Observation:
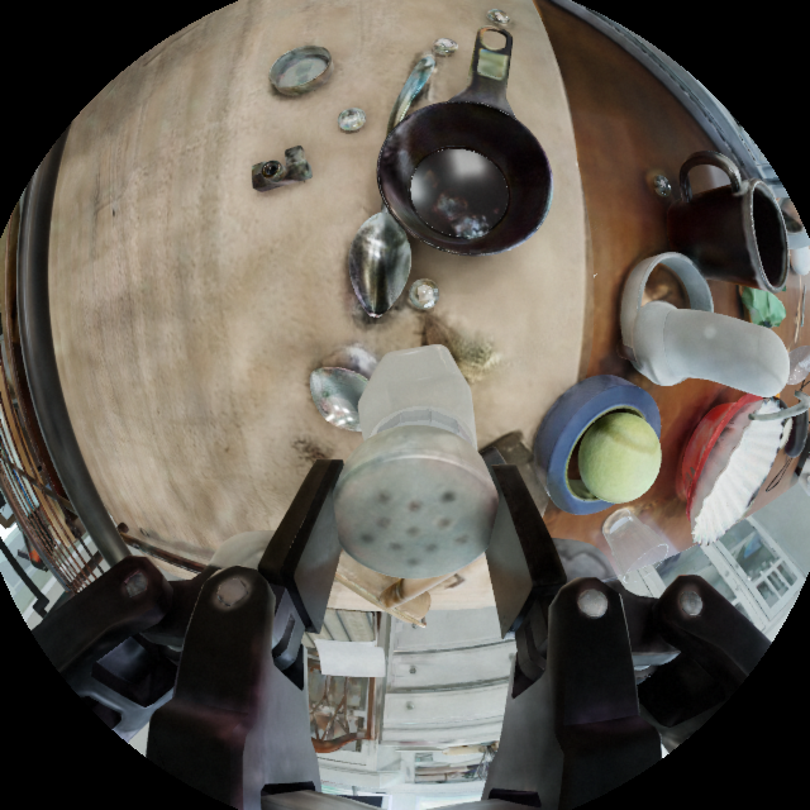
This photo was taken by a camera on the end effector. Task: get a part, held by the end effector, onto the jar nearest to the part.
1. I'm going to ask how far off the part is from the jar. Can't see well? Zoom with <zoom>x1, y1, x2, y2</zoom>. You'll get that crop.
<zoom>320, 350, 560, 590</zoom>
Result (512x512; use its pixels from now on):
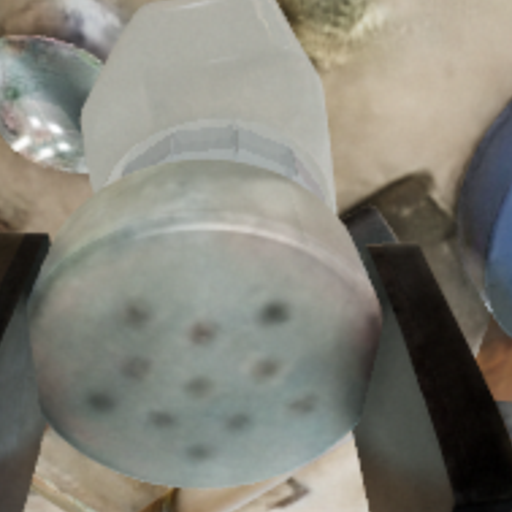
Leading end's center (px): (201, 300)
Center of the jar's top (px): (217, 255)
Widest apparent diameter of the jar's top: 232 px
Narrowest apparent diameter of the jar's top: 194 px
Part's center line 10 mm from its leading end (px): (201, 348)
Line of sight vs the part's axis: 34.3°
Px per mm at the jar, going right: 6.7
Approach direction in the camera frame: [0.03, -0.36, 0.93]
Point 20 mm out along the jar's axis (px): (219, 344)
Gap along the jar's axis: 14.5 mm
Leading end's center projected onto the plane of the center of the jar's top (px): (202, 240)
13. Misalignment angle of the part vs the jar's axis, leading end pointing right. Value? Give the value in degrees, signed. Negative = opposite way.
-0.2
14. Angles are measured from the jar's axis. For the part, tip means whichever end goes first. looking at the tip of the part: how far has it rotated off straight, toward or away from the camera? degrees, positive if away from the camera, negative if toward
+3.3°
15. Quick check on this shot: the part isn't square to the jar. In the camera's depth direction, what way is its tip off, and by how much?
Away from the camera, 3.3°
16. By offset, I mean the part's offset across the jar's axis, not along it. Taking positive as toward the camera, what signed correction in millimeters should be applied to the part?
-2.8 mm
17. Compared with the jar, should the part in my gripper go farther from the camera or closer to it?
It should go farther from the camera.
